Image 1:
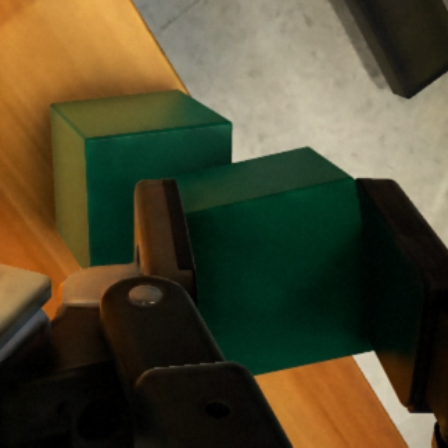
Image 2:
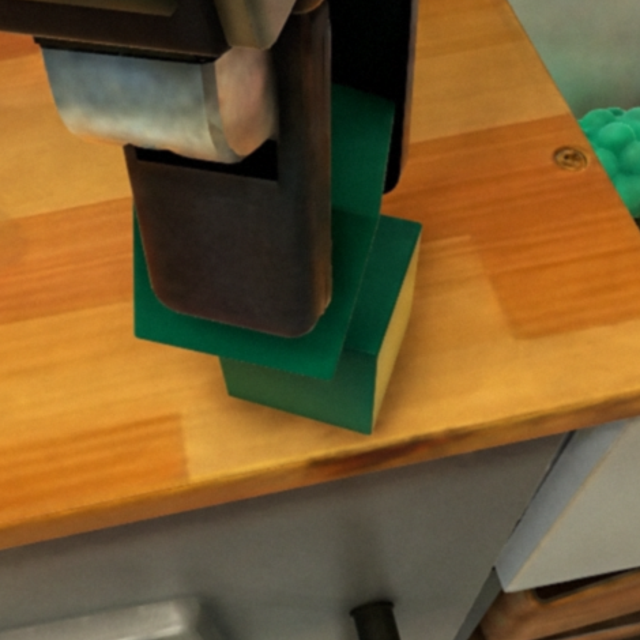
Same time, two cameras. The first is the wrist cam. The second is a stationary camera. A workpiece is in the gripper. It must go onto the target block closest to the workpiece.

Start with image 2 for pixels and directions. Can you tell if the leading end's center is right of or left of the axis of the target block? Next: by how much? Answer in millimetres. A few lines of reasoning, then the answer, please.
Leading end at [252, 295], target block at [316, 265]
Gap along the axis ≈ 7.6 mm
Pushed straight on, it lands at [256, 323]
Its miss has a component of 65.6 px left
Scale that way ≈ 6.01 px/mm
Offset = 65.6 / 6.01 = 10.9 mm
Answer: Left, 10.9 mm
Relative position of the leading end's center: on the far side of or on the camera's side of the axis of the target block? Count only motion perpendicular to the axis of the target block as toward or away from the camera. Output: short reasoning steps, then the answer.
Image 2: leading end at [252, 295], target block at [316, 265]
Image 1: leading end at [247, 236], target block at [162, 204]
Let g be the gap along the axis, d the offset away from image 2's camera, and s the offset to the right in image 2
s ≈ -10.9 mm
In image 2 it looks -4.1 mm out along the axis: 0.63 g + 0.78 d + 0.05 s = -4.1
In image 1 it looks -6.9 mm across the axis (down is positive): 0.95 d - 0.3 s = -6.9
Solving: g = 7.6 mm, d = -10.7 mm
Answer: Camera's side
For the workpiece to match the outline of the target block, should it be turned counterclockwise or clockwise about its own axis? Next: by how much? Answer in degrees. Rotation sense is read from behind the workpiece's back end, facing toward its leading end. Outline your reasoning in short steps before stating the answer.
Across its leading end, its midline runs from [160, 274] to [343, 315]
Matched to the target block, that would run from [165, 265] to [340, 325]
So it's rolled about 9° counterclockwise
Answer: Clockwise, 9°
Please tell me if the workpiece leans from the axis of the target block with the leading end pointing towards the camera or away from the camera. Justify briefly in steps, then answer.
If it were straight, the workpiece would be seen about 37° from end-on
It's seen about 48° from end-on
Its back end leans 48 - 37 = 11° away from the camera, so its leading end points towards the camera
Answer: Towards
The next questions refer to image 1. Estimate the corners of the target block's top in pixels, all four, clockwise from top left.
[84, 138], [234, 120], [233, 265], [90, 287]
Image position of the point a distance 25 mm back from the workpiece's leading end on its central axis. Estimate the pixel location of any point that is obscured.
[274, 276]
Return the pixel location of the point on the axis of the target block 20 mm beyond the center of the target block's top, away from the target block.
[201, 243]
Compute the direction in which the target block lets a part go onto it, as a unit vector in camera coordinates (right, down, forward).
[-0.23, -0.30, 0.93]
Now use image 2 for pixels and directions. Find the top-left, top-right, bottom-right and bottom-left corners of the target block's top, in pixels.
[264, 186], [424, 220], [378, 357], [203, 312]
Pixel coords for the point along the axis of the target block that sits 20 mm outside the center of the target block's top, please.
[313, 179]
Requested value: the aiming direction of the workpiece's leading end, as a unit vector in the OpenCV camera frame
[-0.13, 0.66, 0.74]
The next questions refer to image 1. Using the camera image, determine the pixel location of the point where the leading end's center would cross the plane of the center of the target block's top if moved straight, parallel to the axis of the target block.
[231, 222]
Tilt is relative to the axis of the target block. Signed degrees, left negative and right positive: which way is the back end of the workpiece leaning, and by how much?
-14°
